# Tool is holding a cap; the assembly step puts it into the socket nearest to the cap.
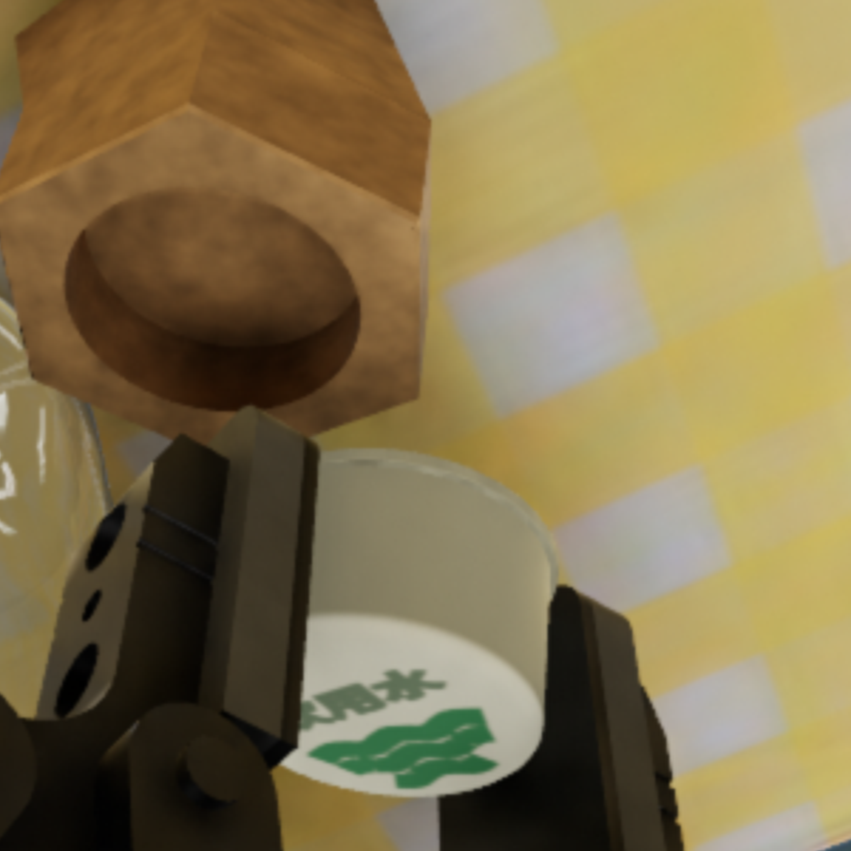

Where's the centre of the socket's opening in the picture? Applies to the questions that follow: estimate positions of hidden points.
[211, 307]

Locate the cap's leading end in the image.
[393, 551]

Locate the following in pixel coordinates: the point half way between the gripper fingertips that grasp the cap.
[382, 614]

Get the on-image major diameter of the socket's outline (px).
301

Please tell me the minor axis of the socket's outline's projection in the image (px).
218

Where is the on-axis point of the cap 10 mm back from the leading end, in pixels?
[379, 639]

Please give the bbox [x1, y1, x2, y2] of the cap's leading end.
[233, 447, 559, 641]

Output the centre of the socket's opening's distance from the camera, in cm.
18.1 cm

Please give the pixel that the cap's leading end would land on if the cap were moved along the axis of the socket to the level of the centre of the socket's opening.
[418, 328]

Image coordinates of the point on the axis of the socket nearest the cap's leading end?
[162, 525]

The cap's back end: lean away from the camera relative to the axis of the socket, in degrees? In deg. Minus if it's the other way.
4

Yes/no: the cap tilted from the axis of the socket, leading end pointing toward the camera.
yes

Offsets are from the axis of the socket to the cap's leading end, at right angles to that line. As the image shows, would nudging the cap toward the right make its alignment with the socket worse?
Yes

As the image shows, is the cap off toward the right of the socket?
Yes
